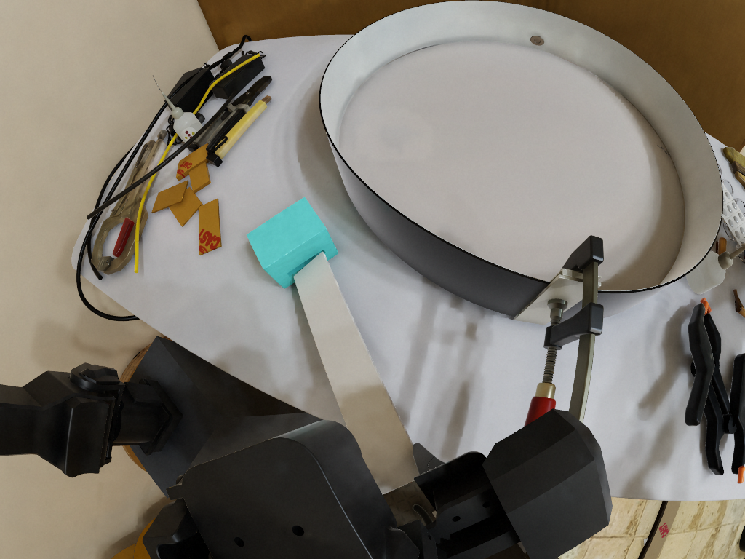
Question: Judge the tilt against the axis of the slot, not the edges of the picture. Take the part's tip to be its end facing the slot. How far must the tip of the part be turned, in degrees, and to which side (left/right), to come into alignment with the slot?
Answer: 8 degrees, left

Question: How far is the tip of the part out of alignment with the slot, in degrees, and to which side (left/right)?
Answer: 8 degrees, right

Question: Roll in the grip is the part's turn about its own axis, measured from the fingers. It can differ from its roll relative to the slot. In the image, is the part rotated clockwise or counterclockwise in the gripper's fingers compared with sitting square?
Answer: counterclockwise

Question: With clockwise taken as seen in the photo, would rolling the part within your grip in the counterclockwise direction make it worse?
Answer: Yes

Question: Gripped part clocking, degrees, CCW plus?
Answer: +12°

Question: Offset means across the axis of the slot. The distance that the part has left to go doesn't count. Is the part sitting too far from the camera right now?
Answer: No

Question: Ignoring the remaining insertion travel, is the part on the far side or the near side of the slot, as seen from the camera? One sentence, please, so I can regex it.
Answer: It is on the near side.

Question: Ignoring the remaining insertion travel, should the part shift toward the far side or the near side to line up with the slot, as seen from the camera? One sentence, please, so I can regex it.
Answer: It should shift toward the far side.

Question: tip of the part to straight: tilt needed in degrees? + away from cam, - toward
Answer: -16°

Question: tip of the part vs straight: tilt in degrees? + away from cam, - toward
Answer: +16°

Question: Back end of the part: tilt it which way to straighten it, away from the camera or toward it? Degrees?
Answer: Away from the camera, 16°

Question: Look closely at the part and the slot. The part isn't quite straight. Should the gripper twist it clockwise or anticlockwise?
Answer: clockwise
